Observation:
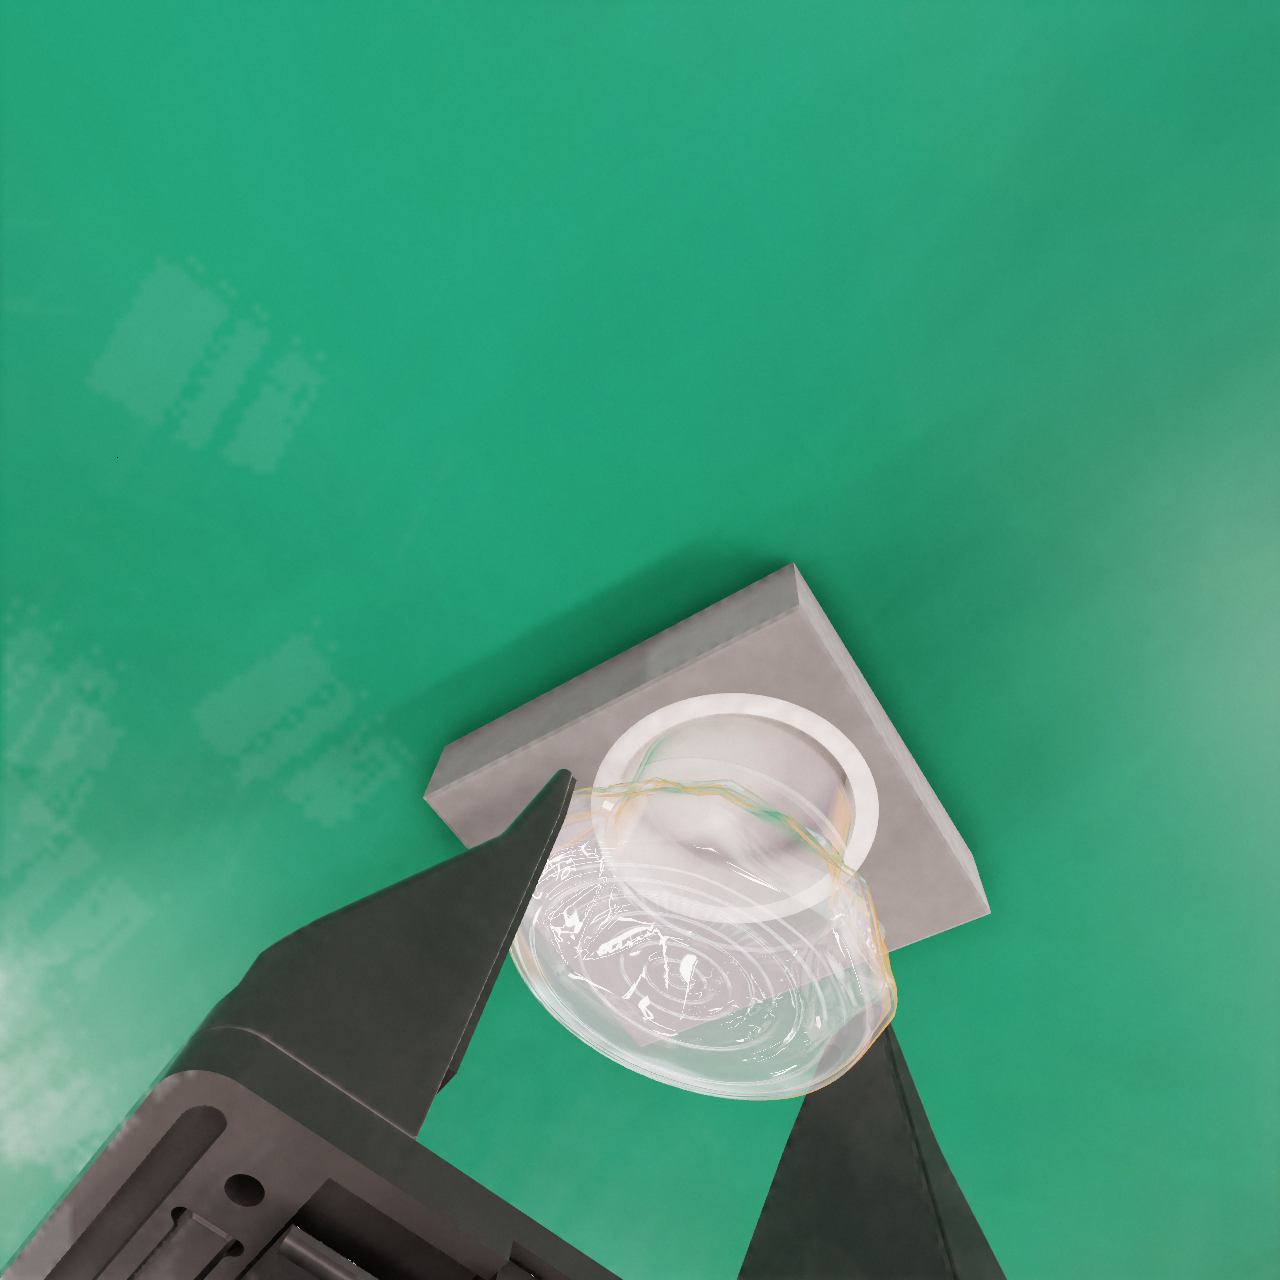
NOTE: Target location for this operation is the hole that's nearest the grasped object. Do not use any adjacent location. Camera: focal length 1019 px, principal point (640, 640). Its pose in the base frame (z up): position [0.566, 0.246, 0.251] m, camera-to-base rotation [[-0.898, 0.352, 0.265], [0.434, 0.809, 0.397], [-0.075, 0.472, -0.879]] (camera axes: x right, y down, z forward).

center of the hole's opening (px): (733, 815)
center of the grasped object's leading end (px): (742, 802)
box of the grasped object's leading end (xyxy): [637, 715, 852, 880]
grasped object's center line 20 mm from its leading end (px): (713, 880)
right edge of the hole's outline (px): (855, 815)
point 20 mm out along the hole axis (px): (733, 883)
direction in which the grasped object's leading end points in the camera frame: [0.32, -0.56, 0.77]
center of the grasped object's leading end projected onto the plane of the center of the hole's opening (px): (741, 773)
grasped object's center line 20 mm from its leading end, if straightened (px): (743, 873)
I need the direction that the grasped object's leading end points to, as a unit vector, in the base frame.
[-0.28, -0.01, -0.96]
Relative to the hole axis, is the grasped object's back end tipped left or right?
left
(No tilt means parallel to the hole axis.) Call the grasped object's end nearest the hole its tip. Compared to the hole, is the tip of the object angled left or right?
Right.
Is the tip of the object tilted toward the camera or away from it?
toward
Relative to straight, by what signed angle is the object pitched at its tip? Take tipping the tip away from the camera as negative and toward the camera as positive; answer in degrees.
+7°
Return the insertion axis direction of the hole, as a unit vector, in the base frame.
[0.00, 0.00, -1.00]
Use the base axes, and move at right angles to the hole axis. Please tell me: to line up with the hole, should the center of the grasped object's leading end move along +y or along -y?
+y
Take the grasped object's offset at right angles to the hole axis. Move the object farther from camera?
Yes
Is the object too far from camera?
No
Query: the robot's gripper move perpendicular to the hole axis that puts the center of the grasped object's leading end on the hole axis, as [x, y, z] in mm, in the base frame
[5.7, 9.0, 0.0]
